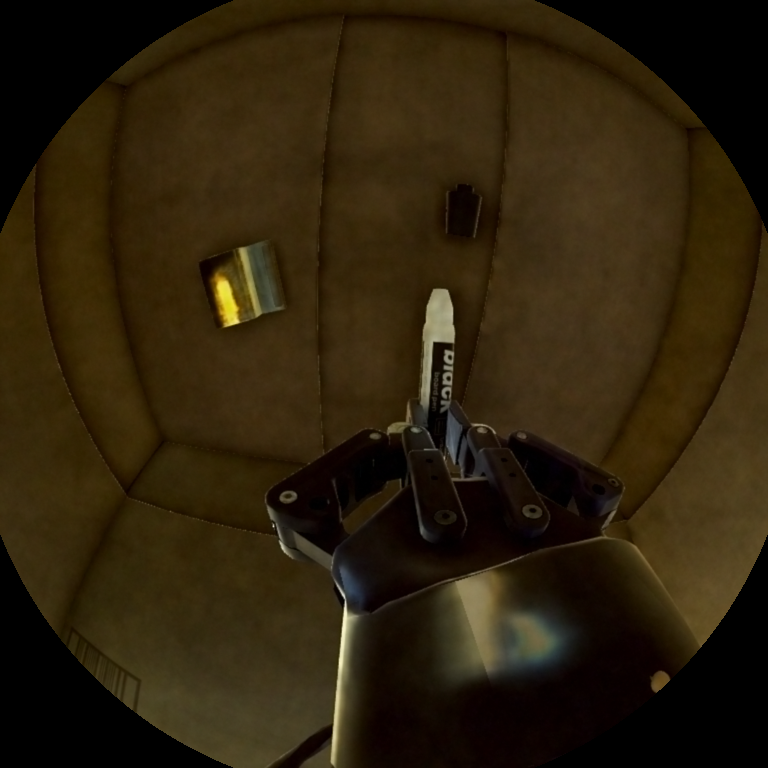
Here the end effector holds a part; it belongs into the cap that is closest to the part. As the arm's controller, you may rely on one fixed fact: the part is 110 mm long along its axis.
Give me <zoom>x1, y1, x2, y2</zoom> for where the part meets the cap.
<zoom>350, 210, 550, 410</zoom>
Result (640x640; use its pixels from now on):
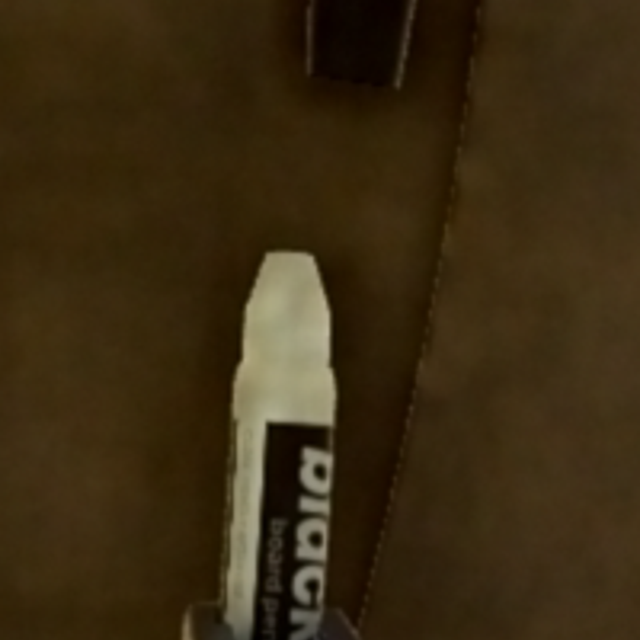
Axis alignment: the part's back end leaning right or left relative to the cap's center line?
Right
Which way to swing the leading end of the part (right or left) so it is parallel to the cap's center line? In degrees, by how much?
Right, 6°
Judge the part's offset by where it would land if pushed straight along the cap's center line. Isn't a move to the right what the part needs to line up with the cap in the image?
Yes
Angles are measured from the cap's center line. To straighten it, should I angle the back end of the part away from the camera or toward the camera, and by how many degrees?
Away from the camera, 21 degrees
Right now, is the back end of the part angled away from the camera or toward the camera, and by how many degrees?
Toward the camera, 21 degrees
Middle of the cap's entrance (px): (353, 79)
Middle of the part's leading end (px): (289, 256)
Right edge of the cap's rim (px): (397, 86)
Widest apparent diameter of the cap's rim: 88 px
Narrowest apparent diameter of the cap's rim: 3 px
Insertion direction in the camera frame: [0.06, -0.86, -0.50]
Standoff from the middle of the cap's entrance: 31.8 mm
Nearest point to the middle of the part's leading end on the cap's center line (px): (330, 260)
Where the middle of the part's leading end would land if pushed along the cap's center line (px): (310, 73)
